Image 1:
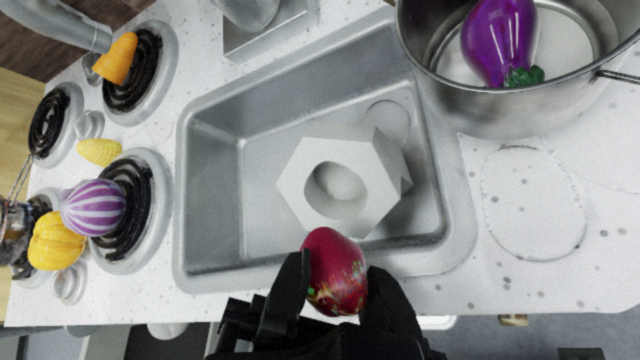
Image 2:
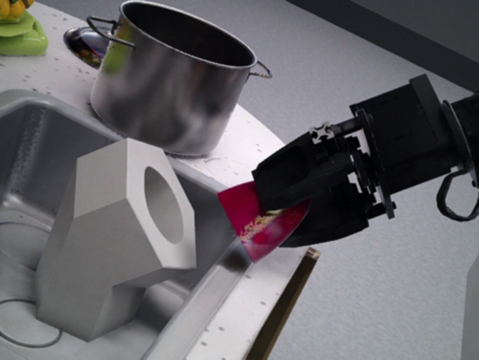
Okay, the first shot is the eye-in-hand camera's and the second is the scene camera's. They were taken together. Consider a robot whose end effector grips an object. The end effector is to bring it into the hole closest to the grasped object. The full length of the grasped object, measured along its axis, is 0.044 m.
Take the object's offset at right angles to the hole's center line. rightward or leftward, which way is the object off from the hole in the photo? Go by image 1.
rightward
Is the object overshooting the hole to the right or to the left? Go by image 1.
right
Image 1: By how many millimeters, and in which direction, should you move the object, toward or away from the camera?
24.2 mm toward the camera
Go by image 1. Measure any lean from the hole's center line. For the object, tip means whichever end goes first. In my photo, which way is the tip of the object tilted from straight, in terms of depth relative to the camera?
Away from the camera
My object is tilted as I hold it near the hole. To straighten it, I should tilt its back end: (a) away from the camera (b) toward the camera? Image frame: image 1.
a
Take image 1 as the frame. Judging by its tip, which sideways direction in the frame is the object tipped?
Left
